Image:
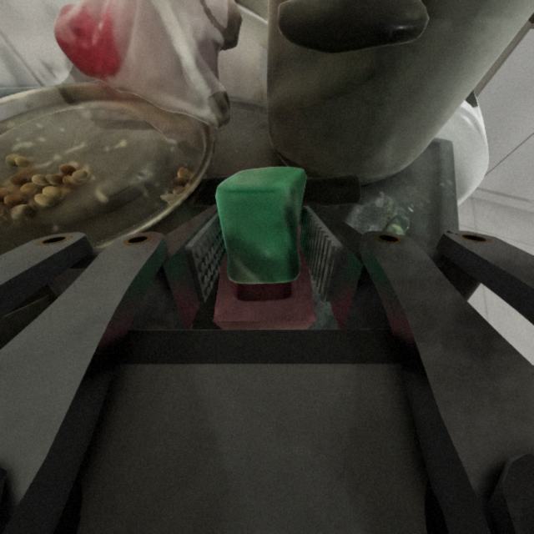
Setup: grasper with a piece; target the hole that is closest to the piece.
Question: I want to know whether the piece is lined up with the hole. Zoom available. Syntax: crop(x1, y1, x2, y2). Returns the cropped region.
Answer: crop(150, 180, 370, 400)
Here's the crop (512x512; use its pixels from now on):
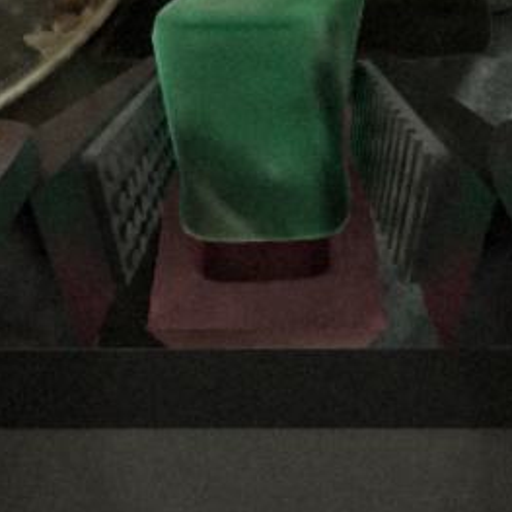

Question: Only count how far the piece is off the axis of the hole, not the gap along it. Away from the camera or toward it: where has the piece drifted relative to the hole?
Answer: Toward it

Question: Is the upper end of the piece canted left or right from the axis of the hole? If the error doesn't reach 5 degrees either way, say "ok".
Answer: ok

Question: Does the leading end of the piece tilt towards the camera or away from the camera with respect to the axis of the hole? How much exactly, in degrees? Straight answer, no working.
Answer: 23 degrees towards

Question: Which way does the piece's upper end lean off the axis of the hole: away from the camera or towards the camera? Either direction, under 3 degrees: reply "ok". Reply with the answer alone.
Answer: away

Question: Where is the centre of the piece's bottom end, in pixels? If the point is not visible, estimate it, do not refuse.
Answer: (268, 178)

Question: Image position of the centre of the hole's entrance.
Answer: (267, 199)

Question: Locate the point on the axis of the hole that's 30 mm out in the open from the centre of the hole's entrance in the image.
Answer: (265, 137)

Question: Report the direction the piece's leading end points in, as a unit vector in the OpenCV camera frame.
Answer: [0.00, 0.79, 0.62]

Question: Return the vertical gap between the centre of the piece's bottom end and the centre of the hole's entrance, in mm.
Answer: 19

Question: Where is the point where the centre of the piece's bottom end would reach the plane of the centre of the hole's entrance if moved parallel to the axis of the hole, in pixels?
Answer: (268, 212)

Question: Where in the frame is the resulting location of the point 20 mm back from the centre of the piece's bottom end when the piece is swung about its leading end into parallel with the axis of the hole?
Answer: (267, 128)
